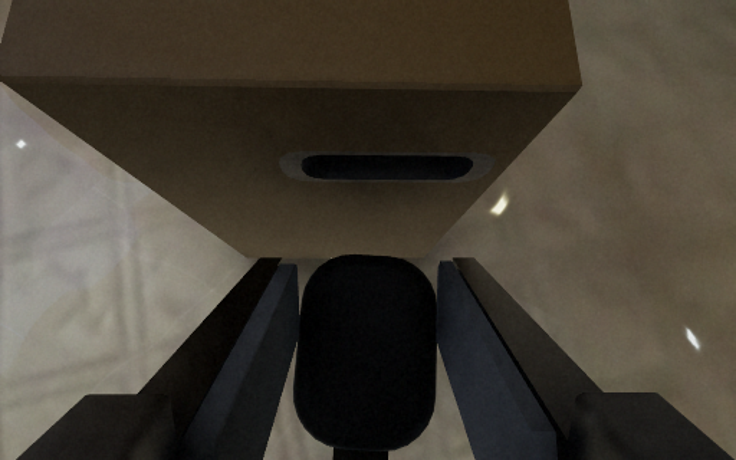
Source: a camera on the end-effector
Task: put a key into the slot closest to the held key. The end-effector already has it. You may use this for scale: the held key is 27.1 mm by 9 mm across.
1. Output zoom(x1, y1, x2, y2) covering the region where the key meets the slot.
zoom(310, 30, 730, 450)
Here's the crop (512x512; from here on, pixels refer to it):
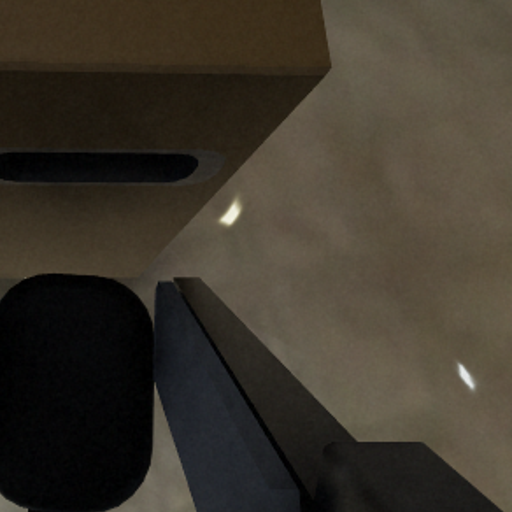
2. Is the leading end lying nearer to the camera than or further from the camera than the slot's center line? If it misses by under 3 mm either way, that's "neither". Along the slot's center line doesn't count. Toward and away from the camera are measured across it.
Further
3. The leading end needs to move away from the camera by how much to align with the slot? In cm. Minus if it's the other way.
-1.99
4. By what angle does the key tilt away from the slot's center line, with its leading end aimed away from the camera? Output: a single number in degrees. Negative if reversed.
-0.6
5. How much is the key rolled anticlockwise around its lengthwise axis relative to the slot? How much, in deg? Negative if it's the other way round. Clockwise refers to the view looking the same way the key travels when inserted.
2.6
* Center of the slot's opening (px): (93, 168)
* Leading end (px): (75, 275)
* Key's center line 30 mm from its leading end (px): (63, 467)
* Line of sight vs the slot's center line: 66.5°
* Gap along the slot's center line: 1.07 cm
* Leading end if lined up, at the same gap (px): (94, 245)
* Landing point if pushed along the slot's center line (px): (74, 215)
